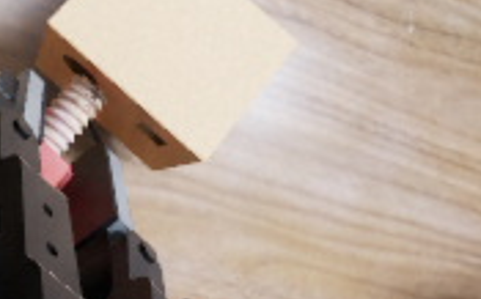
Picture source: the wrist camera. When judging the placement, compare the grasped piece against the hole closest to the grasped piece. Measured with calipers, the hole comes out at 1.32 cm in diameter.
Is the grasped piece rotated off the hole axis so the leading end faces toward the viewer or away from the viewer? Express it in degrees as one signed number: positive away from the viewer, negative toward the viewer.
-1

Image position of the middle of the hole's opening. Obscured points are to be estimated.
(80, 71)

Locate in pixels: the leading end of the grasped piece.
(92, 87)

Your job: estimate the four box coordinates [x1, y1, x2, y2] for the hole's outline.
[63, 55, 97, 87]

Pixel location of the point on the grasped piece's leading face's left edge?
(76, 73)

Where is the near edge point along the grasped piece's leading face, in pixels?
(96, 84)

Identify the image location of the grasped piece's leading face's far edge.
(89, 90)

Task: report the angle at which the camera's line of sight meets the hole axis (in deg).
76 deg

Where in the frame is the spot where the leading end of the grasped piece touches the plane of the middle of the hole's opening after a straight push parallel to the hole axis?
(95, 84)

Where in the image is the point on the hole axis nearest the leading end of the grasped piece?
(77, 73)

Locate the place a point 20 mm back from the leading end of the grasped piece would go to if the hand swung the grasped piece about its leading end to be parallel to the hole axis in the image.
(46, 139)

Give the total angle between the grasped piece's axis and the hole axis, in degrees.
1 deg
